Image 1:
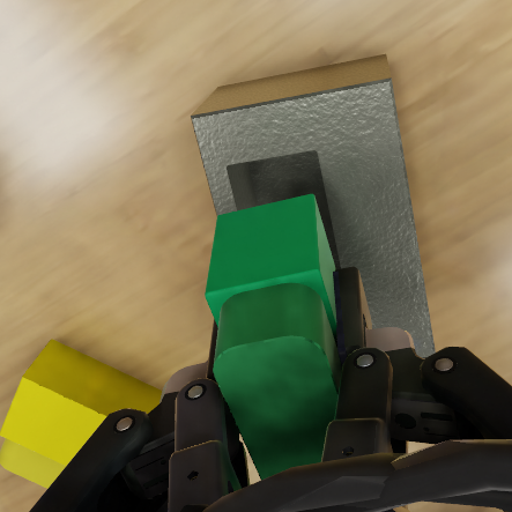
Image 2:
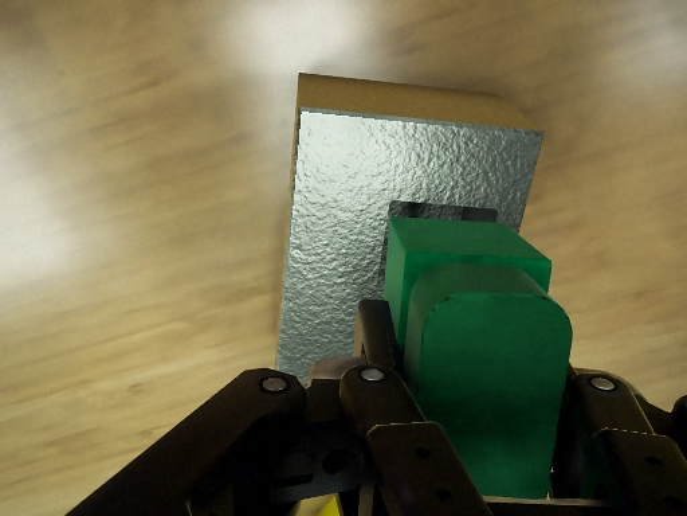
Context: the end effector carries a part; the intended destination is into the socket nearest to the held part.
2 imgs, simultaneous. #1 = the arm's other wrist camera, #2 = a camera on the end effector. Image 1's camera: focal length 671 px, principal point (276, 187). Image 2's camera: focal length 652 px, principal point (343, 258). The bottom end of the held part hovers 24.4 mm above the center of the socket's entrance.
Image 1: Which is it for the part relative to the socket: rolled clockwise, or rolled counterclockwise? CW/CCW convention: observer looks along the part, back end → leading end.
Counterclockwise

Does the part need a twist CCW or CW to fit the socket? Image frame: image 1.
It needs a 3° twist CW.

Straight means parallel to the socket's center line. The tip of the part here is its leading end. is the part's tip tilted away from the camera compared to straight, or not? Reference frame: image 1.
no

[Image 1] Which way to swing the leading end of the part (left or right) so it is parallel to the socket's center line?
Right

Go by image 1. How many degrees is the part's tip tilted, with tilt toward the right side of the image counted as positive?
-8°

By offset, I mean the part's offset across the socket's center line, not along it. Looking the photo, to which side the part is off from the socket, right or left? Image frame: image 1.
Right

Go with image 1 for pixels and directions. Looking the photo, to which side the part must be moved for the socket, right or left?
Left

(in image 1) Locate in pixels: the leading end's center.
(290, 282)

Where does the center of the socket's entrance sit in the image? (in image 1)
(289, 241)

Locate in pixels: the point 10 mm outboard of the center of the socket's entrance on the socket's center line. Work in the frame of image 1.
(286, 253)

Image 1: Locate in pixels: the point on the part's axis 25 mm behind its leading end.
(291, 335)

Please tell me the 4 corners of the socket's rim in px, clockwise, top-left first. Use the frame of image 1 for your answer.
(225, 165), (316, 149), (350, 312), (265, 323)

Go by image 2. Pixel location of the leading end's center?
(436, 331)

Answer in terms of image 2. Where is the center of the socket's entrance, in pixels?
(426, 300)

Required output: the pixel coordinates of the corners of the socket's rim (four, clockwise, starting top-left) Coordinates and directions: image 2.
(390, 199), (498, 209), (457, 386), (361, 380)

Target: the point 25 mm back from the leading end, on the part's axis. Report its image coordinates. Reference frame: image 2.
(452, 368)

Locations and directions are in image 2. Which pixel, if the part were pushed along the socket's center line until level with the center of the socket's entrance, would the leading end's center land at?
(421, 288)

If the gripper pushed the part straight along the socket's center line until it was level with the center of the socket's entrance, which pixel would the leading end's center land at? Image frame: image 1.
(297, 250)
